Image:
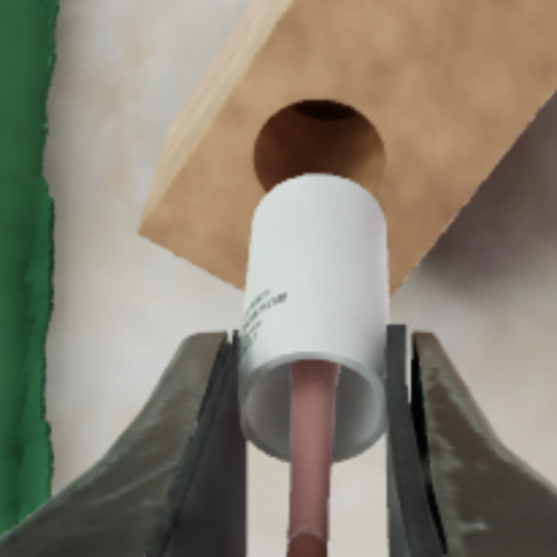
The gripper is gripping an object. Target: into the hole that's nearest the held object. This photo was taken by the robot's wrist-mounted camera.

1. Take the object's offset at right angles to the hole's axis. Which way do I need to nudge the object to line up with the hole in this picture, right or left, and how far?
Left, 1 mm
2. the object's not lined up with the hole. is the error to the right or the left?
to the right
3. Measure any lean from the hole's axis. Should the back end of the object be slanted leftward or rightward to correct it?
It should be slanted leftward.
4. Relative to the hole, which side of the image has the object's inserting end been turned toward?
Left
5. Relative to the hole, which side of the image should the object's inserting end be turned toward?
Right
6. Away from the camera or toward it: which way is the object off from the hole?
toward
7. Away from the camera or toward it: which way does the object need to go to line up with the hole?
away
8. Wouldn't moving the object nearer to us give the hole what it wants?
No
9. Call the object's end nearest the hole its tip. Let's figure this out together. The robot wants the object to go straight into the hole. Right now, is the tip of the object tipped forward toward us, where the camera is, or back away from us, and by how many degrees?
Forward toward us, 6 degrees.
